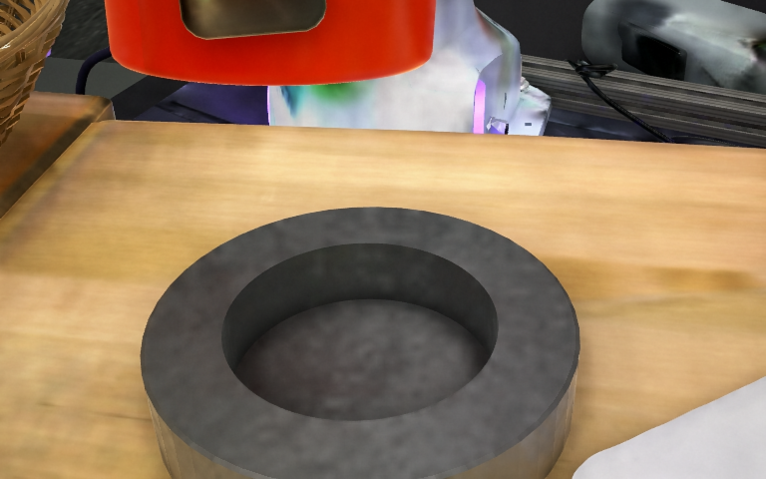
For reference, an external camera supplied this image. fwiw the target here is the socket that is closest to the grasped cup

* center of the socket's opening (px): [359, 321]
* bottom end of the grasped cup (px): [274, 57]
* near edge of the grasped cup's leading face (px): [274, 88]
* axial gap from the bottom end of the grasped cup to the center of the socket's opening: 69 mm
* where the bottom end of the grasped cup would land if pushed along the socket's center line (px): [303, 337]
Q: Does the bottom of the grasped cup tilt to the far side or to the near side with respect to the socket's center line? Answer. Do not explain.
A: near side
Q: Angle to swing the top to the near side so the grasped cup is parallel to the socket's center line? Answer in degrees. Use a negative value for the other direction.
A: 14.1
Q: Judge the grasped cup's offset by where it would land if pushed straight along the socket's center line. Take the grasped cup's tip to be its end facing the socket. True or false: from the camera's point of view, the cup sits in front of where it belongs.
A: True
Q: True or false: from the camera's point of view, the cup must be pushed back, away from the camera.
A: True
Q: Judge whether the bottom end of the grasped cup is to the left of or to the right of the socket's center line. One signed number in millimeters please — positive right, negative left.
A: -13
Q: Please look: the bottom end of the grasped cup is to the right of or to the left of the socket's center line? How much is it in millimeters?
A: left, 13 mm
